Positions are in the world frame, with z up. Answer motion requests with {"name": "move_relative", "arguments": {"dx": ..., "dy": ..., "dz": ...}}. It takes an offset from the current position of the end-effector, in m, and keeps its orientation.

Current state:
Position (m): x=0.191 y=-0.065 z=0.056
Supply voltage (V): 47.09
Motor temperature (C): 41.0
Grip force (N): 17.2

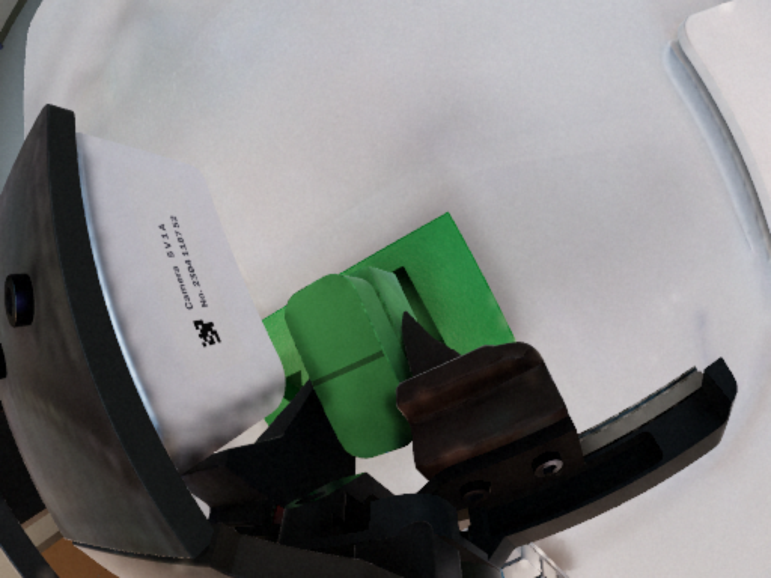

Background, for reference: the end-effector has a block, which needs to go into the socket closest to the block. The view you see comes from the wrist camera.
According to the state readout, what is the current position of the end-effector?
x=0.191 y=-0.065 z=0.056
